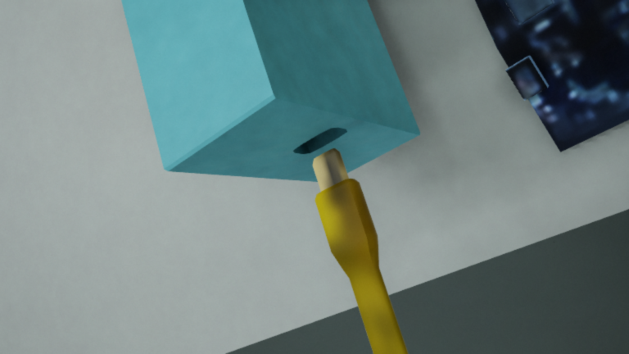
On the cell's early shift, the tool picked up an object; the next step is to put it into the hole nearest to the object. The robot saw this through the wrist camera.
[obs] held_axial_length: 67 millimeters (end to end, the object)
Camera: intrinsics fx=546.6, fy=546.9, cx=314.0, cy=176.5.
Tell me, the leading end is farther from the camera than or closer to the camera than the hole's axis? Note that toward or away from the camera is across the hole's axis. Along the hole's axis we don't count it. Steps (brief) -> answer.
Leading end at (324, 154), hole at (319, 141)
Gap along the axis ≈ 4.5 mm
Pushed straight in, it lands at (317, 133)
Its miss has a component of 8.0 px closer to the camera
Scale that way ≈ 1.69 px/mm
Offset = 8.0 / 1.69 = 4.7 mm
Answer: Closer

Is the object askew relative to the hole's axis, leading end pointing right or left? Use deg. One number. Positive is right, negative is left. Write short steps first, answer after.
Leading end at (324, 154)
30 mm back along its center line: (374, 305)
If it were straight, that would be at (376, 304)
The difference has a component of 1.9 px left
At about 5.58 px/mm, that's 1.9 / 5.58 = 0.3 mm
Its tail end leans asin(0.3 / 30) = 1° that way, so its leading end points right
Answer: 1

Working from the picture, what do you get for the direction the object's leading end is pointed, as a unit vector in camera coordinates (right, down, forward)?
[-0.29, -0.91, 0.28]

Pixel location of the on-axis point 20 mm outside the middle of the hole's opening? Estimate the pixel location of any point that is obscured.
(351, 232)

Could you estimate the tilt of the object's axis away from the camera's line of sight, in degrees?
72°
